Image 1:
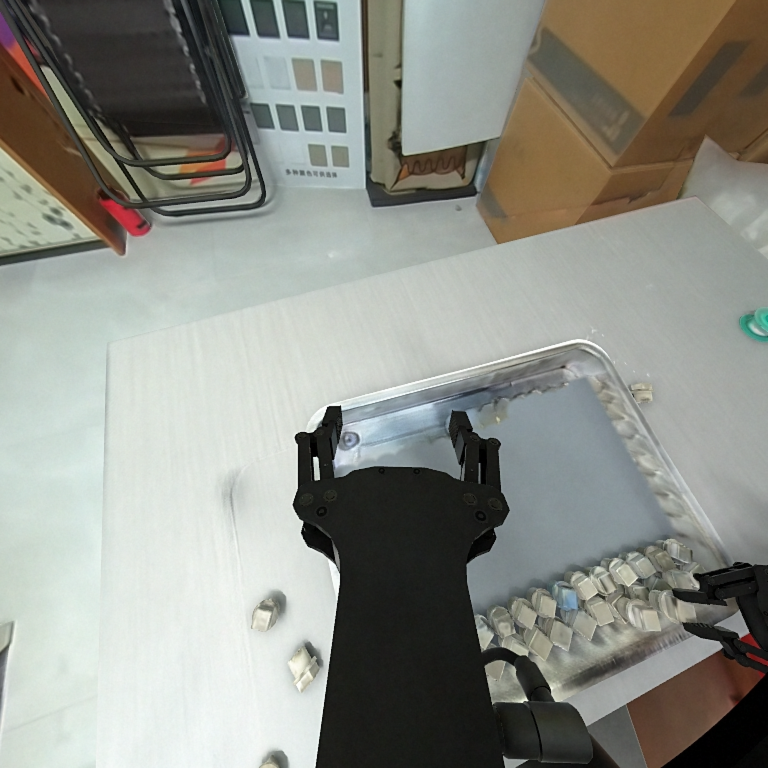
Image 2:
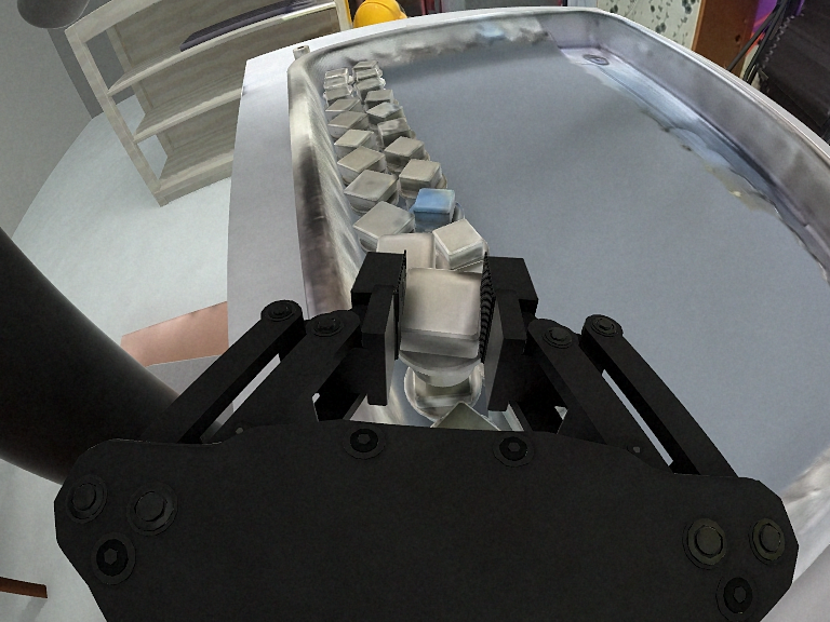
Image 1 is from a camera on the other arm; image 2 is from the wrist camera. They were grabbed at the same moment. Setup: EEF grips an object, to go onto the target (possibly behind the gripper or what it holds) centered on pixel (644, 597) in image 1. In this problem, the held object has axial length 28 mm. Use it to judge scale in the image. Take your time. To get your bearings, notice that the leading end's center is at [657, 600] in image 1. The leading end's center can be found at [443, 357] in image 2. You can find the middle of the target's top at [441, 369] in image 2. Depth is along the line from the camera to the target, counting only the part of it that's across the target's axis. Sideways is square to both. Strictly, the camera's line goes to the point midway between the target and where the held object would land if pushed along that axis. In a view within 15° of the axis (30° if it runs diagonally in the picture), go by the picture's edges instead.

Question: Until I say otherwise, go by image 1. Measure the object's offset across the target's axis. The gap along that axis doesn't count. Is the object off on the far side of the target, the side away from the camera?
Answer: Yes
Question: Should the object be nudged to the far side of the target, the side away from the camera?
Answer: No
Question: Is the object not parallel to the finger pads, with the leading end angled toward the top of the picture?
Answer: yes
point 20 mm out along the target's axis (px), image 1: [662, 604]
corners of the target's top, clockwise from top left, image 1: [633, 587], [649, 586], [655, 606], [640, 608]
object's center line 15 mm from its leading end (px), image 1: [671, 605]
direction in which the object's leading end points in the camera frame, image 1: [-0.03, 0.39, 0.92]
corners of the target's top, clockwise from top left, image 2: [412, 347], [467, 342], [473, 393], [414, 398]
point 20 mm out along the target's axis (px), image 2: [438, 338]
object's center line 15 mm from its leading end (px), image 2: [442, 330]
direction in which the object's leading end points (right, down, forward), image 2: [0.07, 0.57, 0.82]
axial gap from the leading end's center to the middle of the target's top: 12.4 mm
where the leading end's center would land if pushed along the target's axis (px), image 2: [444, 375]
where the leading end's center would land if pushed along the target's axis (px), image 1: [646, 596]
